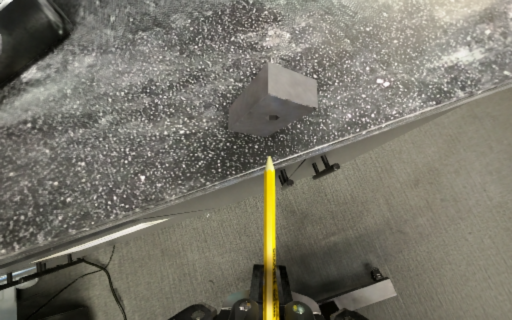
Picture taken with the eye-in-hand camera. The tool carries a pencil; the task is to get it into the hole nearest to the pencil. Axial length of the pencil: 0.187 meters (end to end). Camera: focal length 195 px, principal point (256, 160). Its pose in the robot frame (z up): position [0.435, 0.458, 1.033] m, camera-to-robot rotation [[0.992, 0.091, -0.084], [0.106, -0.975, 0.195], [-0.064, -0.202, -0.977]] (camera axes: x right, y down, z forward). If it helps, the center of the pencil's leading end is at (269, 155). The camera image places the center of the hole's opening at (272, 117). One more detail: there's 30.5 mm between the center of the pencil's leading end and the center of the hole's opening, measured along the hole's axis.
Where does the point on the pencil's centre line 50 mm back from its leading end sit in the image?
(269, 229)

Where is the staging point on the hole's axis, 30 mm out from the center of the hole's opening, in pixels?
(272, 156)

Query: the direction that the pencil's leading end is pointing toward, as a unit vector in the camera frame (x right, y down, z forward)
[0.01, -0.99, 0.16]

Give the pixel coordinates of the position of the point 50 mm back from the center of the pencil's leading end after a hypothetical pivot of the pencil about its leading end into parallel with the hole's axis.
(269, 230)

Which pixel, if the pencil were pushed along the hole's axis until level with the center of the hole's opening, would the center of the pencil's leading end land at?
(269, 115)

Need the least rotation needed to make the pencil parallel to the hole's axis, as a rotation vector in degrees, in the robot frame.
[-2, 0, 0]

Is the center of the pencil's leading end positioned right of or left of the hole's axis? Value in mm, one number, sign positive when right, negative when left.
-2.3

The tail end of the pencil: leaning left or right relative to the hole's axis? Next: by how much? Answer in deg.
0°

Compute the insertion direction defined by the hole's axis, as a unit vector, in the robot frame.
[-0.09, 1.00, 0.00]

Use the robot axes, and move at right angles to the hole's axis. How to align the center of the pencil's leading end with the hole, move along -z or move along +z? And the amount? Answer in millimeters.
-z, 4.1 mm

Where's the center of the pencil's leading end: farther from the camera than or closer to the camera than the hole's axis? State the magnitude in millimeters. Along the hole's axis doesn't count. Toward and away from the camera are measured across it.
Closer, 4.1 mm

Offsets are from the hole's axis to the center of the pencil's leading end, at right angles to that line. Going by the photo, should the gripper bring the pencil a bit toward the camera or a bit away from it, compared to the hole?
A bit away from the camera, 4.1 mm.
